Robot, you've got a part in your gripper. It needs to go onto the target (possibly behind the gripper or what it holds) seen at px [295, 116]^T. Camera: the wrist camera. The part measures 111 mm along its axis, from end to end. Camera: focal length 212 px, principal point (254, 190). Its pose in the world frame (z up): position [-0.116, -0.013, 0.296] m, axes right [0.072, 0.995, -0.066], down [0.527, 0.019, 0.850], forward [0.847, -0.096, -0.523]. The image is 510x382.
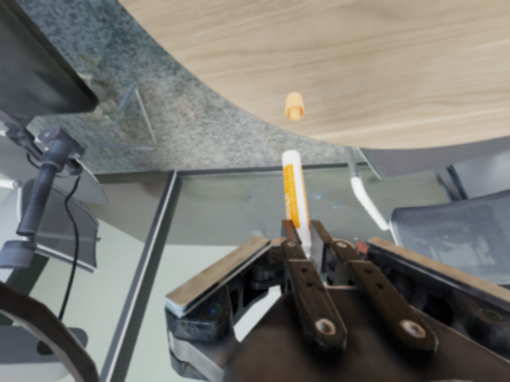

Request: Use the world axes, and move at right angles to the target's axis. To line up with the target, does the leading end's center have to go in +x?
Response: no

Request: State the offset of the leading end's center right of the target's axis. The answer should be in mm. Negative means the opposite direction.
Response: -5.5

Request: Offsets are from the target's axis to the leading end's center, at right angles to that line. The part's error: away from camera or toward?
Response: Away from the camera.

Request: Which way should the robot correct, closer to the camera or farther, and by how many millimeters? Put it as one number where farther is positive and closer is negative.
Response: -19.0 mm

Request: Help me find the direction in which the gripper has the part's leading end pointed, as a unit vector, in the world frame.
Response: [0.02, -0.06, -1.00]

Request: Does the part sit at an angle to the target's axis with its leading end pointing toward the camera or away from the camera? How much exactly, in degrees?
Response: away, 1 degree

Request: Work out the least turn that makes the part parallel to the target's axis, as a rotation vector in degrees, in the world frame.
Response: [3, 1, 0]

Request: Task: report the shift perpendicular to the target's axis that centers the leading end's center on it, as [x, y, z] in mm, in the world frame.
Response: [-19.4, 3.4, 0.0]

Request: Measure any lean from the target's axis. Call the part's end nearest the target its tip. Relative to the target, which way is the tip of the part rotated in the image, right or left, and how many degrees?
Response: Left, 4 degrees
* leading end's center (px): (290, 155)
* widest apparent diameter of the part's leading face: 18 px
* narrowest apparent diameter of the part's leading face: 12 px
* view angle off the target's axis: 39 degrees
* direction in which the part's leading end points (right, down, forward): [0.01, -0.84, 0.54]
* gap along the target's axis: 33.8 mm
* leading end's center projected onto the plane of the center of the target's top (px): (290, 131)
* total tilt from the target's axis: 4 degrees
